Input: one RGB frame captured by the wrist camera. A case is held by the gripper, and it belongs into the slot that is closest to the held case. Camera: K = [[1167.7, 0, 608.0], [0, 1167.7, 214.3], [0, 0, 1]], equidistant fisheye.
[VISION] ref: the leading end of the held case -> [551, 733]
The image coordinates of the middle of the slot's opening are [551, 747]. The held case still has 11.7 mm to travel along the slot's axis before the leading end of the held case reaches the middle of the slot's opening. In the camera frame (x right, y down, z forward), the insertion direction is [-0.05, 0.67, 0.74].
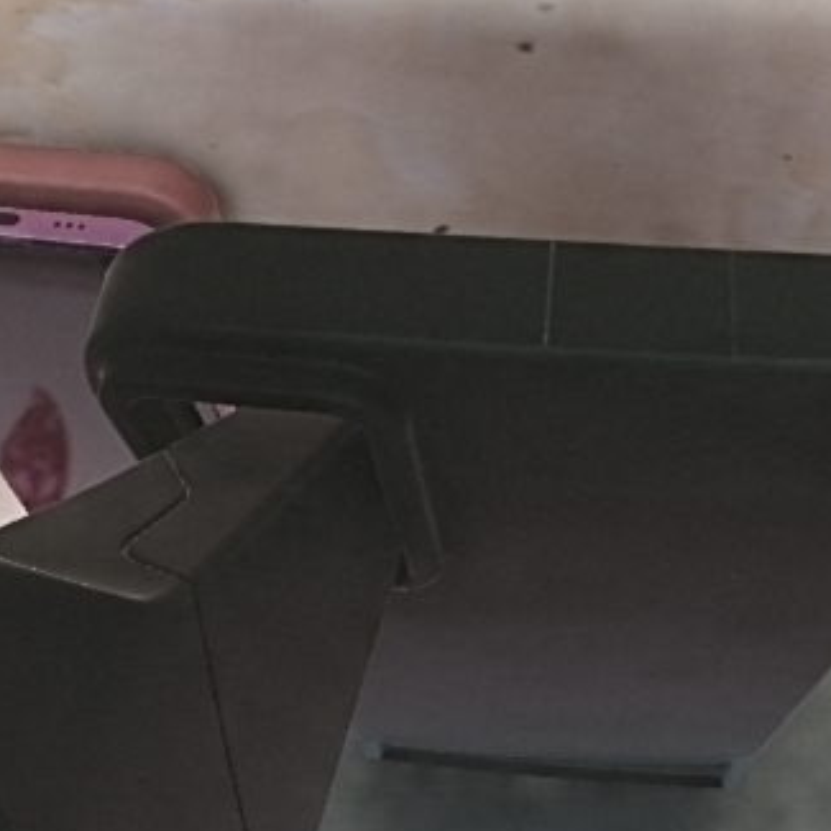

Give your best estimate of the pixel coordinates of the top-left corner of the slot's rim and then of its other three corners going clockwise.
[361, 697], [748, 730], [748, 789], [352, 755]

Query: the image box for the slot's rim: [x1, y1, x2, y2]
[352, 697, 748, 789]

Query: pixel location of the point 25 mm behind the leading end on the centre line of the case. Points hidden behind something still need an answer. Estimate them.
[551, 703]

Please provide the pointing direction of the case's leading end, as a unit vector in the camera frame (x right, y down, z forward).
[-0.04, 0.60, 0.80]

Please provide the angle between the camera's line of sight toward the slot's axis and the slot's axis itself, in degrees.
16.1

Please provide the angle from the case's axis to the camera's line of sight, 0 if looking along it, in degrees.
11.4

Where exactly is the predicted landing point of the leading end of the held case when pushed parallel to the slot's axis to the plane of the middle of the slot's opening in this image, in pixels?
[550, 750]

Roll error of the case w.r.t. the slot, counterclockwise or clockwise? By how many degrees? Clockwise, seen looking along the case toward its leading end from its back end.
1.8° counterclockwise

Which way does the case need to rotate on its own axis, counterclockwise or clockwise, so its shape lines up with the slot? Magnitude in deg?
1.8° clockwise

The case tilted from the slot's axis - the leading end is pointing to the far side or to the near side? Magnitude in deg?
5.4° to the far side

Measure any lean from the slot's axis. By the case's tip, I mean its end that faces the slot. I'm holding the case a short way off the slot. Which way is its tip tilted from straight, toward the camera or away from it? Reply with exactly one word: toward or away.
away

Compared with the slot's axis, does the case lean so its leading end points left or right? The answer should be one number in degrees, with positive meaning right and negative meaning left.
0.6

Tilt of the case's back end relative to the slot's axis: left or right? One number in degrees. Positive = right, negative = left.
-0.6
